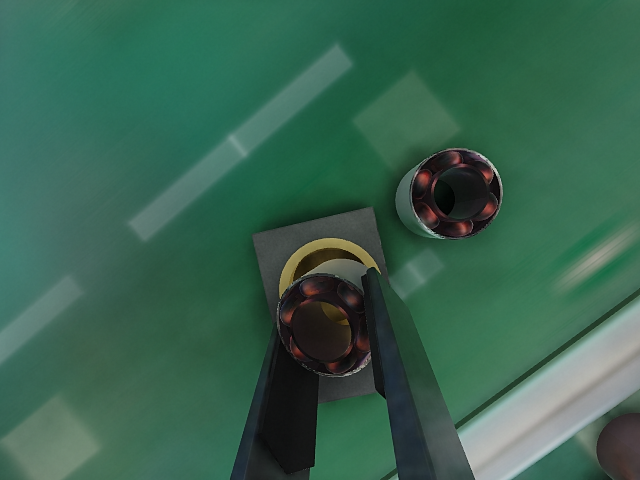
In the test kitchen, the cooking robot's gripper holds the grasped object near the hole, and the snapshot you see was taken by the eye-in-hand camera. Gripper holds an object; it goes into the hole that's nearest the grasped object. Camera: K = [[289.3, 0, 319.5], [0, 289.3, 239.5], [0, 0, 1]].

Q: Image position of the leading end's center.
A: (343, 301)
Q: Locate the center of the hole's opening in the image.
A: (330, 290)
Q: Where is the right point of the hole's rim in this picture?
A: (373, 290)
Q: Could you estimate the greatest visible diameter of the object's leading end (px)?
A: 88 px
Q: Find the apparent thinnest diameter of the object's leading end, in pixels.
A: 79 px
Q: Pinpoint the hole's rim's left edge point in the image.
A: (288, 289)
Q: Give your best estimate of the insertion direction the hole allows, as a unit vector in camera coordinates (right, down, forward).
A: [0.04, -0.04, 1.00]
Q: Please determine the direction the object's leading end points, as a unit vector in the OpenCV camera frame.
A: [0.32, -0.13, 0.94]
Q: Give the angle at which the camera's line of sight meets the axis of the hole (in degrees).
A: 12.1°
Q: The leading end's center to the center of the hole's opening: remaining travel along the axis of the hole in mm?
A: Unclear when looking along the axis: probably 0 to 10 mm. A look from the side would settle it.
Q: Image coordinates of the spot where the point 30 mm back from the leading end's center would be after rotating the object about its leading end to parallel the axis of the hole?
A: (346, 319)
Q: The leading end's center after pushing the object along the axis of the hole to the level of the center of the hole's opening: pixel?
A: (343, 297)
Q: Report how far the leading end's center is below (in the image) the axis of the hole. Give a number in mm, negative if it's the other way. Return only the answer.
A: 4.2
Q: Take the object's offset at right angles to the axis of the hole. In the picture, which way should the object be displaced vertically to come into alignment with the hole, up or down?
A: Up
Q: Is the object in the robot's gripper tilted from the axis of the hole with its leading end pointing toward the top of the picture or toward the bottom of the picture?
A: Up
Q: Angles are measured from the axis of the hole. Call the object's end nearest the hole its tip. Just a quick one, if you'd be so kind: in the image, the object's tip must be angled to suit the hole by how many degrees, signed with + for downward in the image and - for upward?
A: +5.2°
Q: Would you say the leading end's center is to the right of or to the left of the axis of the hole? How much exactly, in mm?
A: Right, 6.7 mm
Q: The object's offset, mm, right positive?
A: 6.7 mm
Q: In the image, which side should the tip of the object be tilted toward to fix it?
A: Left
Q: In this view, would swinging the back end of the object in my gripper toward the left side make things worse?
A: Yes
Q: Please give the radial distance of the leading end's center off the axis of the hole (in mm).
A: 7.9 mm
